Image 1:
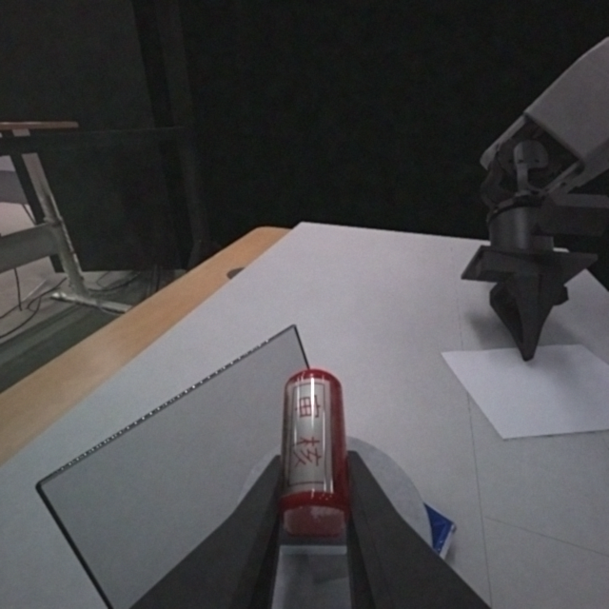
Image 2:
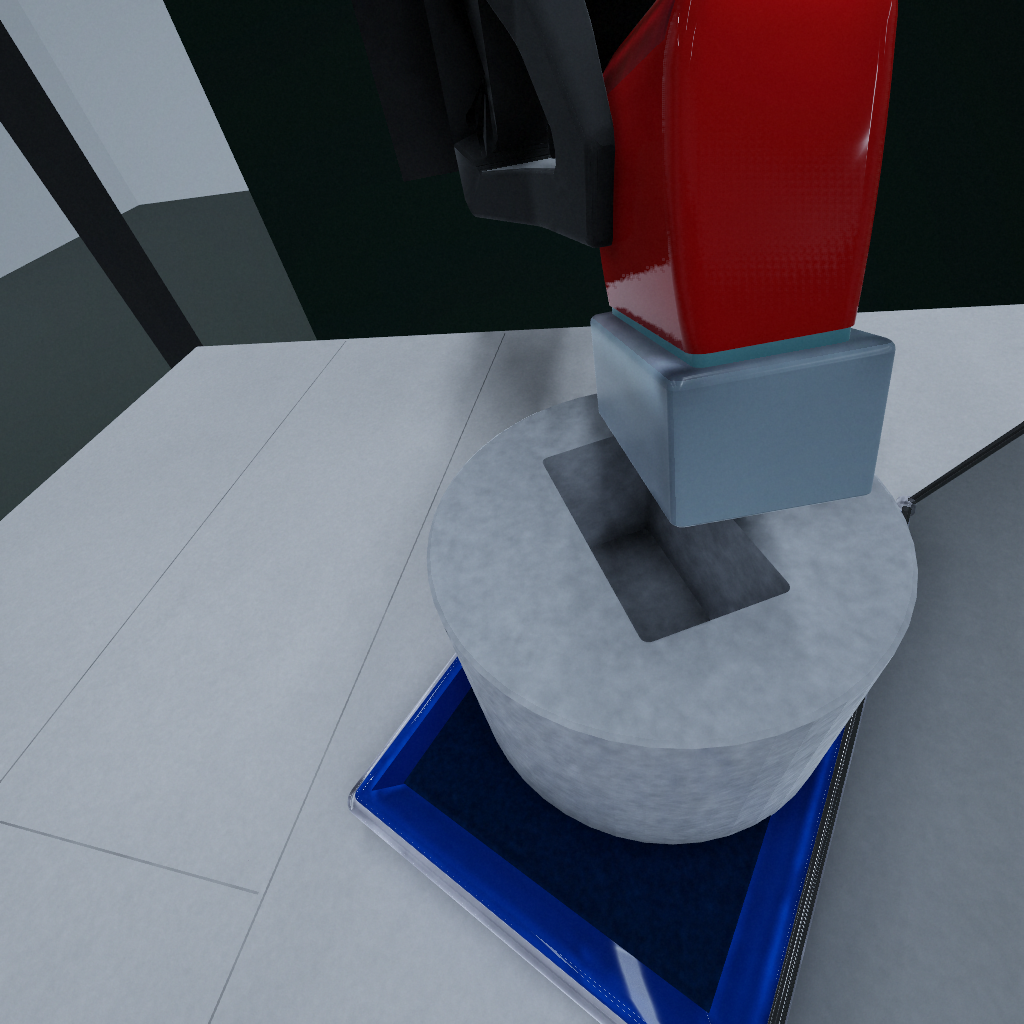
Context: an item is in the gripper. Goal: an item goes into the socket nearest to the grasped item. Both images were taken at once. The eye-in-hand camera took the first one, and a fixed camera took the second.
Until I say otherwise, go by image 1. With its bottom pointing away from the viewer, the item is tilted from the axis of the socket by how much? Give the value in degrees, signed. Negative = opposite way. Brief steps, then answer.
If it were straight, the item would be seen about 32° from end-on
It's seen about 15° from end-on
Its top leans 32 - 15 = 17° toward the viewer, so its bottom points away from the viewer
So: +17
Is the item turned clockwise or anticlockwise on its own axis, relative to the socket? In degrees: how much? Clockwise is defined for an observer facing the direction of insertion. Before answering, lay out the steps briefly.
Across its bottom, its midline runs from (283, 483) to (342, 484)
Matched to the socket, that would run from (283, 490) to (341, 478)
So it's rolled about 11° clockwise
So: 11 degrees clockwise
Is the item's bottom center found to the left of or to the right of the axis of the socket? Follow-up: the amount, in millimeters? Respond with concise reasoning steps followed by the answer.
Bottom at (312, 484), socket at (330, 511)
Gap along the axis ≈ 15.9 mm
Pushed straight in, it lands at (312, 506)
Its miss has a component of 18.8 px to the left
Scale that way ≈ 2.41 px/mm
Offset = 18.8 / 2.41 = 7.8 mm
So: 7.8 mm left
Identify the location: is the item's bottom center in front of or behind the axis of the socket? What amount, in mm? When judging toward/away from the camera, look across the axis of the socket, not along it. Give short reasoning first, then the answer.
Image 1: bottom at (312, 484), socket at (330, 511)
Image 2: bottom at (702, 443), socket at (647, 514)
Let g be the gap along the axis, d the offset away from image 1's camera, and s the offset to the right in image 1
s ≈ -7.8 mm
In image 1 it looks 8.4 mm out along the axis: 0.48 g + 0.87 d + 0.04 s = 8.4
In image 2 it looks 11.2 mm out along the axis: 0.69 g - 0.71 d - 0.15 s = 11.2
Solving: g = 15.8 mm, d = 1.3 mm
So: 1.3 mm behind
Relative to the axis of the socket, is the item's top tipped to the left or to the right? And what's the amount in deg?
1 degree right
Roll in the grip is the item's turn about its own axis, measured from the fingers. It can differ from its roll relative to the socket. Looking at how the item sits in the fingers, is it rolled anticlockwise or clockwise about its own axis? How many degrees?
3 degrees anticlockwise
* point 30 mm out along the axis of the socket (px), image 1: (334, 466)
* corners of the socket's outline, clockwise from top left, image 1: (293, 466), (343, 458), (378, 570), (312, 584)
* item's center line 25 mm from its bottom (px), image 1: (313, 461)
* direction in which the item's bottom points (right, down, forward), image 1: [0.01, 0.69, 0.72]
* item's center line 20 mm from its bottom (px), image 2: (703, 306)
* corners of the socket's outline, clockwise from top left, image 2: (540, 459), (650, 424), (794, 589), (643, 645)
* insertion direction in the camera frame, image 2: [0.16, 0.69, 0.71]
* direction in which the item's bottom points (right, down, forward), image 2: [0.17, 0.86, 0.48]
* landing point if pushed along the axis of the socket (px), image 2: (694, 514)
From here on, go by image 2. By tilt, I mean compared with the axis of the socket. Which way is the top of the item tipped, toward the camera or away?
away
